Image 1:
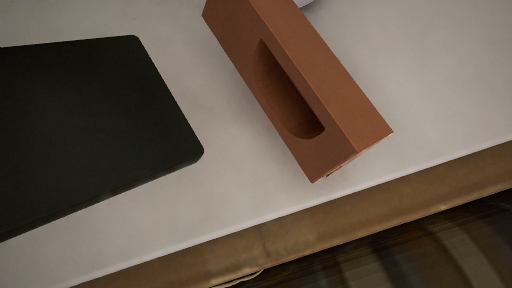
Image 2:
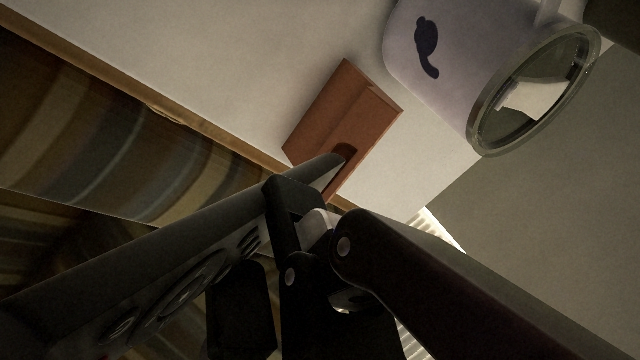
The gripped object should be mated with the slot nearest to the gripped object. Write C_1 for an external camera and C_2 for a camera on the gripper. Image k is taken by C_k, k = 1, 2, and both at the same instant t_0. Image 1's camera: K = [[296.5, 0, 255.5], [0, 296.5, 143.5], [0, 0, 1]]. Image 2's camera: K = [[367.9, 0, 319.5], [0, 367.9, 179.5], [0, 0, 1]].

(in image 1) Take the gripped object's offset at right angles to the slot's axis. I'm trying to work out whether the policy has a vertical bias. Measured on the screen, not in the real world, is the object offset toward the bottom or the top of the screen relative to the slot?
Top
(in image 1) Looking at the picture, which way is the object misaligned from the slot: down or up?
Up
